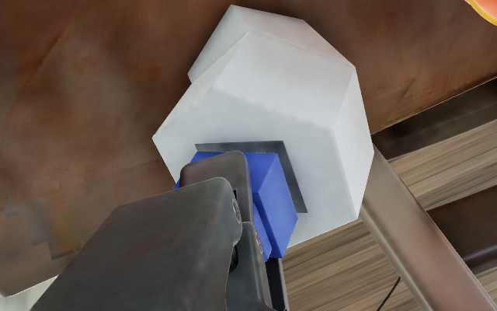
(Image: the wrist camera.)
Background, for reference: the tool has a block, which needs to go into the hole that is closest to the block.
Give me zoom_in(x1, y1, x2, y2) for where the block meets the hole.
zoom_in(130, 70, 350, 290)
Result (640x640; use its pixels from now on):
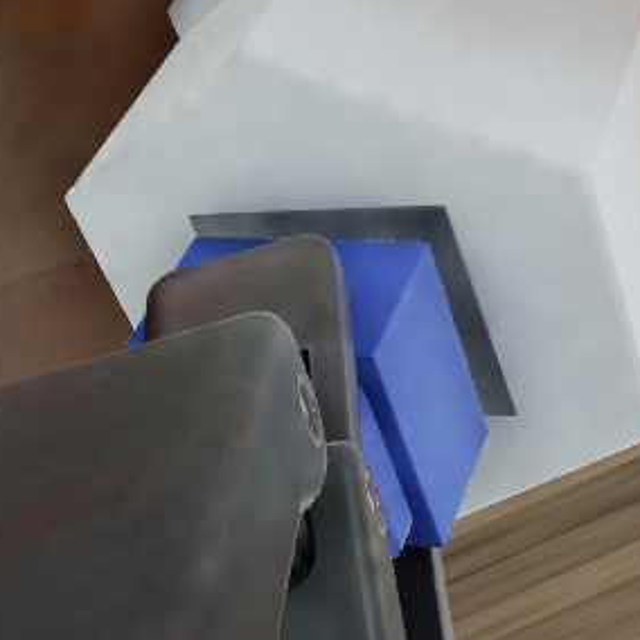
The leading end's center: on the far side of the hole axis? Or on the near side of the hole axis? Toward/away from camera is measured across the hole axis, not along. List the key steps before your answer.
Leading end at [344, 334], hole at [354, 316]
Gap along the axis ≈ 1.9 mm
Pushed straight in, it lands at [349, 323]
Its miss has a component of 8.8 px to the far side
Scale that way ≈ 5.22 px/mm
Offset = 8.8 / 5.22 = 1.7 mm
So: Far side
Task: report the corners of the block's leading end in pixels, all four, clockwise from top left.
[194, 235], [429, 240], [490, 431], [272, 413]
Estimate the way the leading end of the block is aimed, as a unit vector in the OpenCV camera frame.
[0.36, -0.65, 0.67]
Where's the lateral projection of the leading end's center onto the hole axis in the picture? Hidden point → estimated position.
[349, 327]
